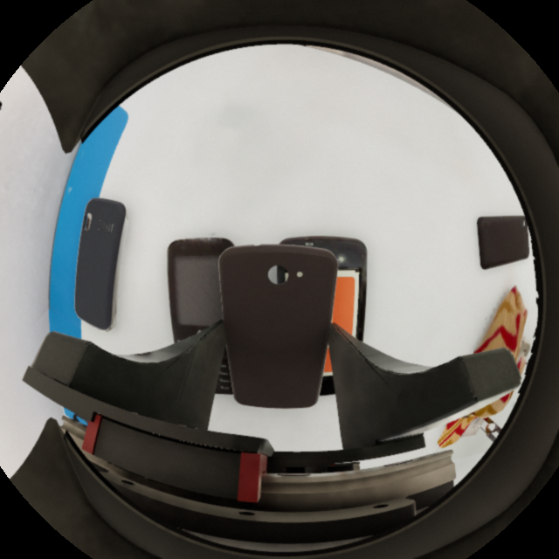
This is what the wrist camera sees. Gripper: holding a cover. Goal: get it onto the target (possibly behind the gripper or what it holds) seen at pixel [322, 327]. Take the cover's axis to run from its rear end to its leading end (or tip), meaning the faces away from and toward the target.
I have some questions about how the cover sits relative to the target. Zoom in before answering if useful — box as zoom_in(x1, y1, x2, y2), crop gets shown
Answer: zoom_in(120, 140, 430, 450)
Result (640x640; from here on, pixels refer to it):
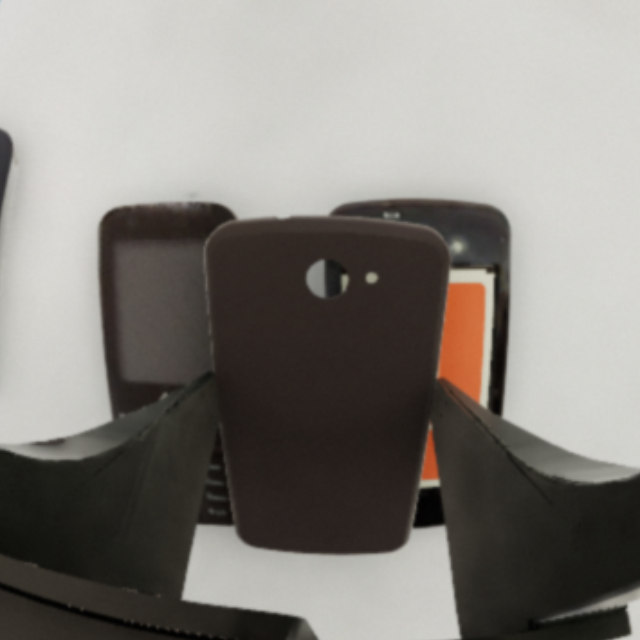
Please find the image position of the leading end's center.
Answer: (324, 418)
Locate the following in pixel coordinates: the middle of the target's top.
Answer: (418, 386)
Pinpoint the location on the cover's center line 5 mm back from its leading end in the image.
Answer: (323, 427)
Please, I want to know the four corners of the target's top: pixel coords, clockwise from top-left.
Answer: (341, 266), (496, 265), (480, 484), (343, 492)
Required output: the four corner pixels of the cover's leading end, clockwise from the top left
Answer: (205, 214), (451, 220), (406, 546), (239, 540)
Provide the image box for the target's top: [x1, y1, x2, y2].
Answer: [341, 265, 496, 492]
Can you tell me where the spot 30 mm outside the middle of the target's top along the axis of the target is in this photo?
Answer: (434, 418)
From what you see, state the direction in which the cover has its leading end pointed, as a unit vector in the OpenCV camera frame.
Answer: [0.03, -0.35, 0.94]
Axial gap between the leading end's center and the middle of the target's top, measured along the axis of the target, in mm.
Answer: 17.8 mm
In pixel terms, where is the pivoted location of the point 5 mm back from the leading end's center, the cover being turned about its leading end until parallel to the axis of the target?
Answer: (323, 424)
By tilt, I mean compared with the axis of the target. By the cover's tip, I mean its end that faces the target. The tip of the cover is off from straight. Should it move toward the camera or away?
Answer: away
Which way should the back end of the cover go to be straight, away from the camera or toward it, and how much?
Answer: Toward the camera, 12.3 degrees.
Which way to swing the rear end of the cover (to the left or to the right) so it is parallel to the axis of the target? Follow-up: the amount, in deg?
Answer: 3.6° right
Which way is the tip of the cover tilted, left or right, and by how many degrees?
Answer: Right, 3.6 degrees
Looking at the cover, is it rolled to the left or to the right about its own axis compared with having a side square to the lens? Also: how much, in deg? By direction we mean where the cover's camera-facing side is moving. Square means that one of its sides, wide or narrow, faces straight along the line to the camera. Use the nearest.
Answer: 2.1° left
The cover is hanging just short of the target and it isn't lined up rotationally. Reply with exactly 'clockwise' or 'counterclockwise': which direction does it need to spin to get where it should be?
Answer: counterclockwise
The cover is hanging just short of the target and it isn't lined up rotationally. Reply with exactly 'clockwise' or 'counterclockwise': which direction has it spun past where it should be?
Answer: clockwise
